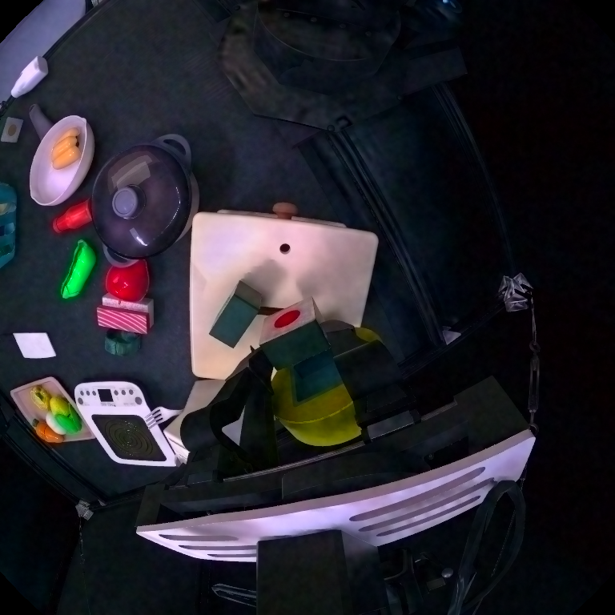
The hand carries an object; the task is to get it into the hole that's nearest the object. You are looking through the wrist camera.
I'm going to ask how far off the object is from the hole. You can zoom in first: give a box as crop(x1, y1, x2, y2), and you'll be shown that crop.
crop(220, 290, 380, 450)
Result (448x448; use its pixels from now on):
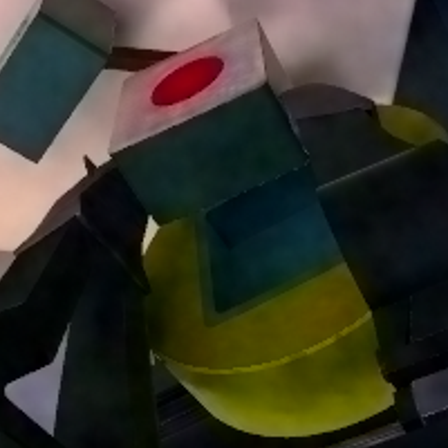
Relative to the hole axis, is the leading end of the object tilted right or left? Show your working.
Leading end at x=229, y=154
20 mm back along its center line: x=189, y=85
If it were straight, that would be at x=185, y=87
The difference has a component of 4.9 px right
At about 4.49 px/mm, that's 4.9 / 4.49 = 1.1 mm
Its rear end leans asin(1.1 / 20) = 3° that way, so its leading end points left
So: left
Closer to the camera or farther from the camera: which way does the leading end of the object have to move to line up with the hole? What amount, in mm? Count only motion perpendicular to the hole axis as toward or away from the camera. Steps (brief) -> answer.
Leading end at x=229, y=154, hole at x=284, y=221
Gap along the axis ≈ 13.6 mm
Pushed straight in, it lands at x=257, y=195
Its miss has a component of 36.9 px farther from the camera
Scale that way ≈ 2.31 px/mm
Offset = 36.9 / 2.31 = 16.0 mm
So: 16.0 mm closer
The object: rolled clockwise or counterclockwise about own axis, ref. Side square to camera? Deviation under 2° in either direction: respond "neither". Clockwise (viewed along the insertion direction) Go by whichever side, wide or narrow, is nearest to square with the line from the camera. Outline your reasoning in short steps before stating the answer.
Across its leading end, its midline runs from x=160, y=184 to x=301, y=122
Square to the camera, that would run from x=161, y=193 to x=297, y=114
So it's rolled about 14° clockwise
So: clockwise
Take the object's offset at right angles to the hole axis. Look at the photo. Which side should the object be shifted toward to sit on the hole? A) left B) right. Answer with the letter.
B
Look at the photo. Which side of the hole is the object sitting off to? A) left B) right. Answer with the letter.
A
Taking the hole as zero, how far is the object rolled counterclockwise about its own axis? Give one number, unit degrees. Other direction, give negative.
-4
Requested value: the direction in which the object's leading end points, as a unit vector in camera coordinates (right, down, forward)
[0.44, 0.82, 0.38]
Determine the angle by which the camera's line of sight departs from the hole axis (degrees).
56
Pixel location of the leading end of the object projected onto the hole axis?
x=255, y=178
